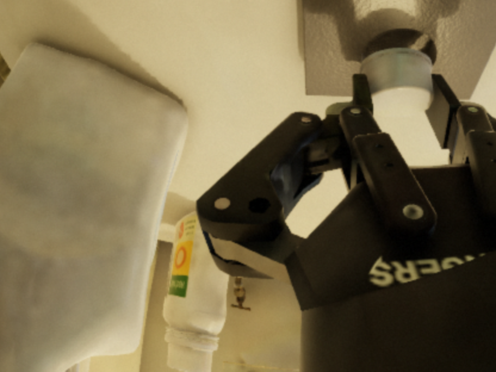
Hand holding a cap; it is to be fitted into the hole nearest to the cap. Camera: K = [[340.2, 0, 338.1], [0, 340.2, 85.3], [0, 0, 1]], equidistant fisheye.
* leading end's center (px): [395, 68]
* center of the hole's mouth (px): [399, 57]
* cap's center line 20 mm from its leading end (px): [398, 103]
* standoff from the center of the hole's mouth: 6.7 mm
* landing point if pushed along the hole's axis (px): [394, 59]
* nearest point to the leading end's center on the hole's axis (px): [401, 67]
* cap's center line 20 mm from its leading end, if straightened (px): [400, 98]
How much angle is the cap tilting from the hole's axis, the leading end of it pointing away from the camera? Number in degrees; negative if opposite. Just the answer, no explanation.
-13
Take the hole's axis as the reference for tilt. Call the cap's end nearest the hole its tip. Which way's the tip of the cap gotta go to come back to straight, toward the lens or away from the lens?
Away
